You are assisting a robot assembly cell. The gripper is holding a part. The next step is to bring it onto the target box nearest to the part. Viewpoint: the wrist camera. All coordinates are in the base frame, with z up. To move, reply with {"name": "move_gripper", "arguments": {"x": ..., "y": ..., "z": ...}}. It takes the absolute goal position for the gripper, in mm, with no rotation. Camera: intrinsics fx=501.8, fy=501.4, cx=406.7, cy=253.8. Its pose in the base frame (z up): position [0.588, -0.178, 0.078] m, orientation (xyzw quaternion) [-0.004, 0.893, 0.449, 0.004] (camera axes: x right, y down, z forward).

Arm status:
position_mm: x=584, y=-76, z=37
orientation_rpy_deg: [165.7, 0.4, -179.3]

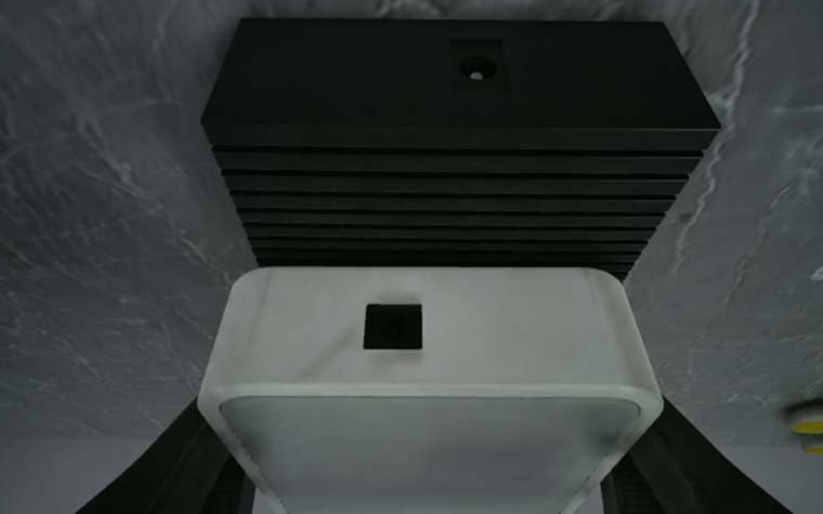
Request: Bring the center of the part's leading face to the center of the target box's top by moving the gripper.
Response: {"name": "move_gripper", "arguments": {"x": 581, "y": -83, "z": 31}}
